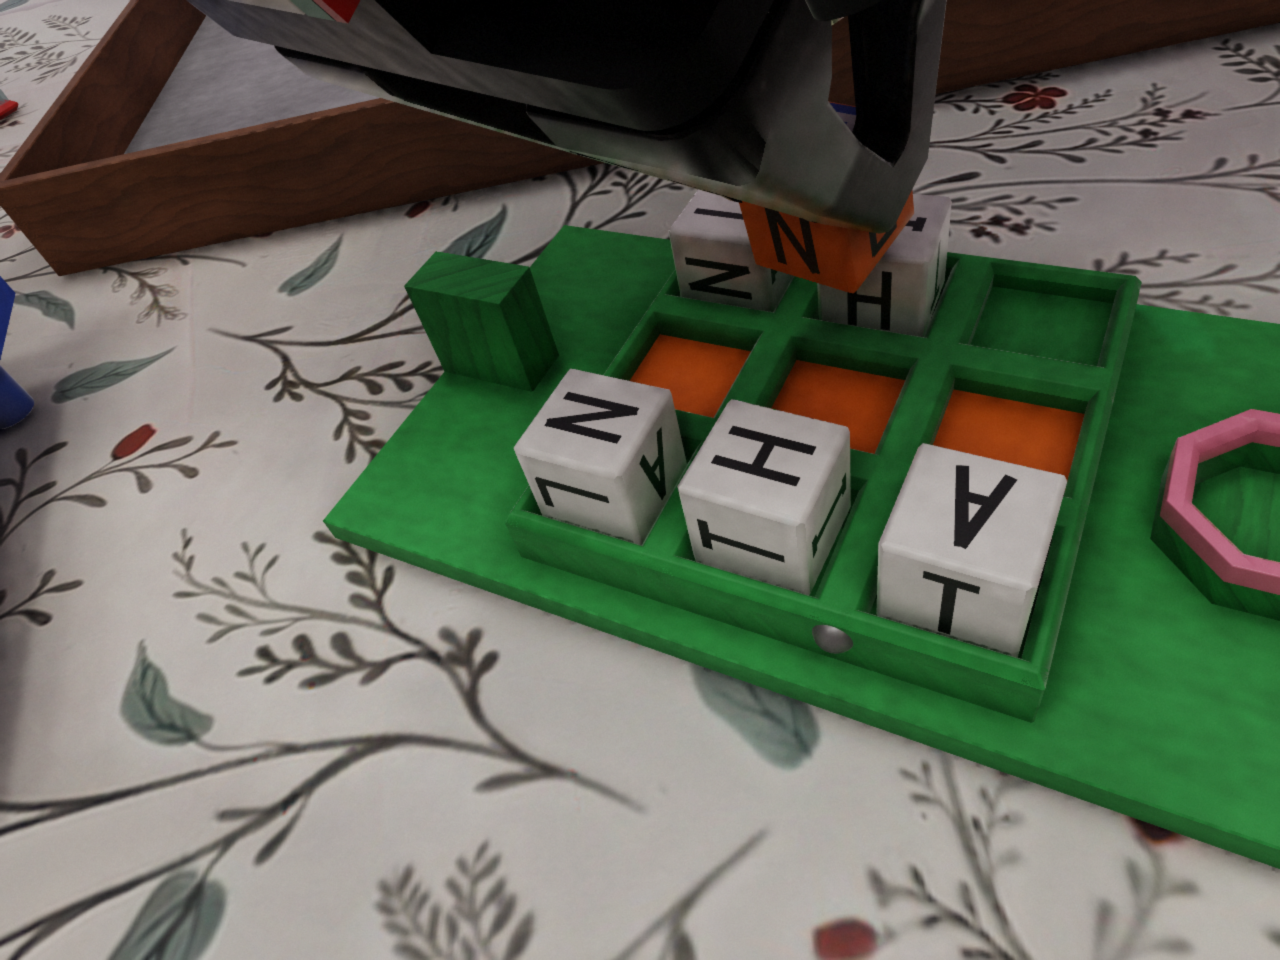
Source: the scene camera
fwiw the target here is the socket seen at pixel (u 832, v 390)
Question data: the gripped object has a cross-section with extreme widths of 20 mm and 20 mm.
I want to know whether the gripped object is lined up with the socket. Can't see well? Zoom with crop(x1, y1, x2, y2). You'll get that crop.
crop(570, 100, 1000, 530)
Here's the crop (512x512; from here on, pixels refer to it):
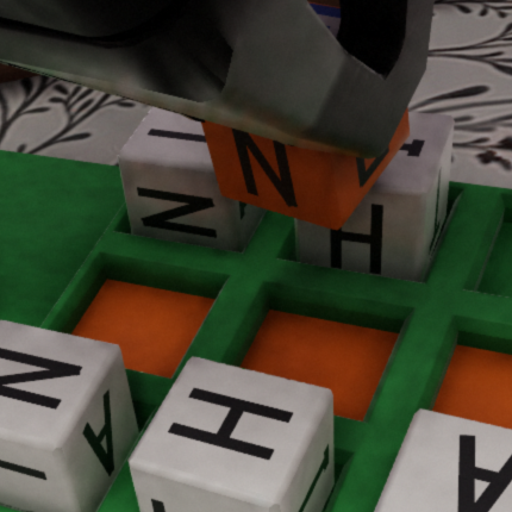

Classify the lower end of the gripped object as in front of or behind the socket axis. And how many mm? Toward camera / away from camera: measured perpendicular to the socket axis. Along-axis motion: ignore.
14.1 mm behind

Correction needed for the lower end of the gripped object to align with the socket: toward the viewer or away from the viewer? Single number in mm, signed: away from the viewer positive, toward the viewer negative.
-14.1

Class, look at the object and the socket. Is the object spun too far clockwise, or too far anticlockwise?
clockwise

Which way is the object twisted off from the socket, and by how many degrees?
Clockwise, 13°

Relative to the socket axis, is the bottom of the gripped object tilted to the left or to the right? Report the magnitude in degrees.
6° right

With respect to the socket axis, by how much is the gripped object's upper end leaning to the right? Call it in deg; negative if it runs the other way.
-6

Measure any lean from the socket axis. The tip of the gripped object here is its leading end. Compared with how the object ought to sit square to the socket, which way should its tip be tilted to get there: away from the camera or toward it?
Toward it

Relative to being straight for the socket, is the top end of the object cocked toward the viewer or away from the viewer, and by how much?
Toward the viewer, 7°
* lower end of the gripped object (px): (313, 167)
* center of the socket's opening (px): (311, 346)
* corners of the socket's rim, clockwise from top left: (264, 281), (413, 307), (366, 420), (208, 385)
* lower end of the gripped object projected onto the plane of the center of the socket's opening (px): (316, 282)
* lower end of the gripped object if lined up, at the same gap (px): (308, 232)
